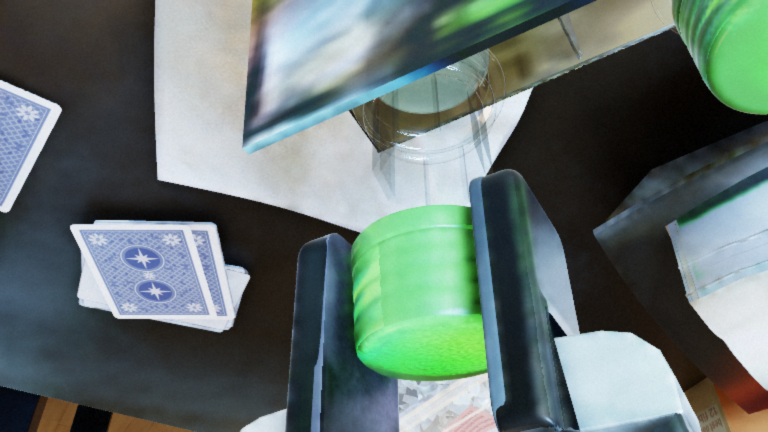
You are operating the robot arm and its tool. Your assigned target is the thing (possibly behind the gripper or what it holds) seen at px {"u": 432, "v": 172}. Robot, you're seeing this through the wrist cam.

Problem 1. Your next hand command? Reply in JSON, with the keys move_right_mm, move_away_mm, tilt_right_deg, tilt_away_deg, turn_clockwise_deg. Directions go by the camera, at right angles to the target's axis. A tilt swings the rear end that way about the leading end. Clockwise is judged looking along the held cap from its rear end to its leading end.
{"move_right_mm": 0.9, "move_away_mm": -1.6, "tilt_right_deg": -2, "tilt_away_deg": -9, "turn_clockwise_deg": 0}

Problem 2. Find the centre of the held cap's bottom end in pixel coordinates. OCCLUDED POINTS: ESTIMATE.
(432, 248)

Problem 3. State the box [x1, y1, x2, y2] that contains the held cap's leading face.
[351, 203, 515, 285]

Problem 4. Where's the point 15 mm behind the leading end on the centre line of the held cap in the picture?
(441, 337)

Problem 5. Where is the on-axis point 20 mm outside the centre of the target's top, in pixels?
(439, 265)

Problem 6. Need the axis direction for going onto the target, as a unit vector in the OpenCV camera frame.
[0.00, -0.75, 0.66]

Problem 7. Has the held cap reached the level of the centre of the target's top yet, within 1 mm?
No

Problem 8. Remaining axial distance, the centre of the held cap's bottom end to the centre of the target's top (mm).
15.2 mm

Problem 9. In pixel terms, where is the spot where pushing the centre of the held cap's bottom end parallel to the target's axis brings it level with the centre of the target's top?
(428, 179)

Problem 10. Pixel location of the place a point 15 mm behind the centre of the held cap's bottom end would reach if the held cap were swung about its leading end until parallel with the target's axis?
(437, 329)

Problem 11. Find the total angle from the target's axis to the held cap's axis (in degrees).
10°

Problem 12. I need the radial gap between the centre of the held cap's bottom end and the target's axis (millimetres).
1.8 mm
